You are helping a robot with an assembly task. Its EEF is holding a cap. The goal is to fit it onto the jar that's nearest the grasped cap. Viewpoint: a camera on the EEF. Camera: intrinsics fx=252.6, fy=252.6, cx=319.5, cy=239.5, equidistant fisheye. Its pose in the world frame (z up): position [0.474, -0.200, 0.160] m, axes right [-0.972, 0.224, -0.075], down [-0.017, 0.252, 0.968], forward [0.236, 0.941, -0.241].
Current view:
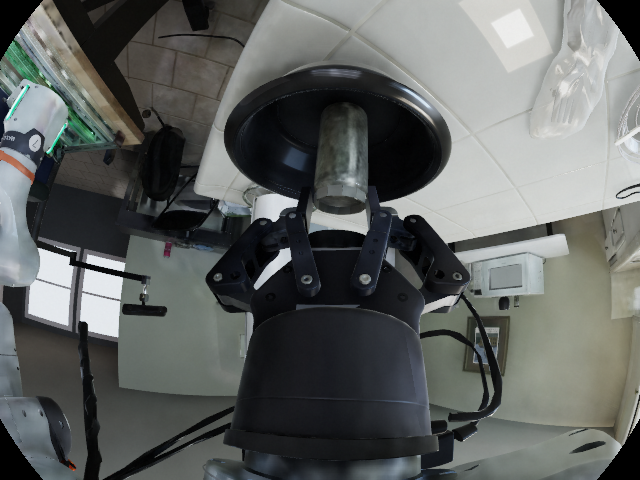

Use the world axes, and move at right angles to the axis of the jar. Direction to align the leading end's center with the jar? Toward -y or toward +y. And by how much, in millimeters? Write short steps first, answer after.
Move to the right ≈ -0.3 mm, along [-0.99, 0.17, 0.00]
Move away from the viewer ≈ 1.6 mm, along [0.17, 0.99, 0.00]
y: -0.3 × 0.17 + 1.6 × 0.99 = 1.5 mm
So: +y, 1.5 mm
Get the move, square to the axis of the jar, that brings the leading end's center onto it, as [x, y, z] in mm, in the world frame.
[0.5, 1.5, 0.0]
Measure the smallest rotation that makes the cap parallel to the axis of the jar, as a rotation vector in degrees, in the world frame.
[-2, 1, 0]
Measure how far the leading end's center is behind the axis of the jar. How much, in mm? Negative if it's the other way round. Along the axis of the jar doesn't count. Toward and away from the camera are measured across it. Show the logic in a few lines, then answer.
Leading end at (338, 239), jar at (339, 206)
Gap along the axis ≈ 25.7 mm
Pushed straight on, it lands at (340, 205)
Its miss has a component of 0.8 px toward the viewer
Scale that way ≈ 0.51 px/mm
Offset = 0.8 / 0.51 = 1.6 mm
So: -1.6
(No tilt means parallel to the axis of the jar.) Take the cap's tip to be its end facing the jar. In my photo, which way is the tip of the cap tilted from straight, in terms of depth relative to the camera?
Away from the camera
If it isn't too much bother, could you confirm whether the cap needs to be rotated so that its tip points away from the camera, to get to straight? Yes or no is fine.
No
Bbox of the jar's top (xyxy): [313, 195, 366, 215]
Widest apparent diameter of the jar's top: 52 px
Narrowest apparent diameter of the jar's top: 20 px
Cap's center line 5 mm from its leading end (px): (338, 246)
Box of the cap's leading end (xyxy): [306, 229, 370, 247]
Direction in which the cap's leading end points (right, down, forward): [0.07, -0.96, 0.28]
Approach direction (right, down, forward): [0.08, -0.97, 0.24]
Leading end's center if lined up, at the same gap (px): (338, 240)
